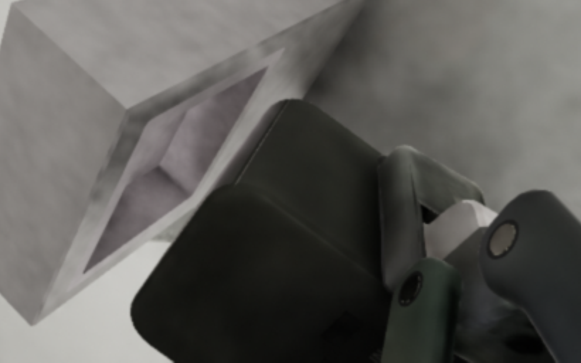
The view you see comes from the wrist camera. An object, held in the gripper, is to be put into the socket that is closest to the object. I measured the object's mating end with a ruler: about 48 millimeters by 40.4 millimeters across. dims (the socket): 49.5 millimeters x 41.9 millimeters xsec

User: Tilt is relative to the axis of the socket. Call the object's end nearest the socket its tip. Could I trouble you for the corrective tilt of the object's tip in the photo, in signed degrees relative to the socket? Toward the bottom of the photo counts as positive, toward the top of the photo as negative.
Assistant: -7°

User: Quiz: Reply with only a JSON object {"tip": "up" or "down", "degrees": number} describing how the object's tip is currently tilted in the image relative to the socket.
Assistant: {"tip": "down", "degrees": 7}

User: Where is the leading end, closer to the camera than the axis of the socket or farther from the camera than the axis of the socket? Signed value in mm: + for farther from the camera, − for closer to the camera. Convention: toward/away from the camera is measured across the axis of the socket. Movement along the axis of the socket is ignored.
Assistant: -9.4

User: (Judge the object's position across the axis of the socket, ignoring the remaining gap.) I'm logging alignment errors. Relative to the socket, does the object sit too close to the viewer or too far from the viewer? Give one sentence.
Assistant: It sits too close to the viewer.

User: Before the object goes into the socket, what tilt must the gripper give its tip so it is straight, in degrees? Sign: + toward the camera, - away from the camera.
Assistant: -12°

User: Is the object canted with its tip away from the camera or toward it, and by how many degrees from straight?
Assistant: Tip toward the camera, 12°

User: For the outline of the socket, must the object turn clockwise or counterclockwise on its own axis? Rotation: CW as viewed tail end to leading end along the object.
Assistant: Counterclockwise

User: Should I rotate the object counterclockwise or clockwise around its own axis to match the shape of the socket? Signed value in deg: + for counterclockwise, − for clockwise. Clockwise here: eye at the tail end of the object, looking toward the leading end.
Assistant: 8
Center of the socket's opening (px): [176, 169]
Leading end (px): [203, 196]
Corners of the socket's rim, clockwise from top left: [152, 130], [270, 63], [192, 195], [81, 275]
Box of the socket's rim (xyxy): [81, 63, 270, 275]
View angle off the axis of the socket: 75 degrees
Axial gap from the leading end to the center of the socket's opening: 10.9 mm
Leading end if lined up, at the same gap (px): [210, 201]
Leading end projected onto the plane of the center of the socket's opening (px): [167, 162]
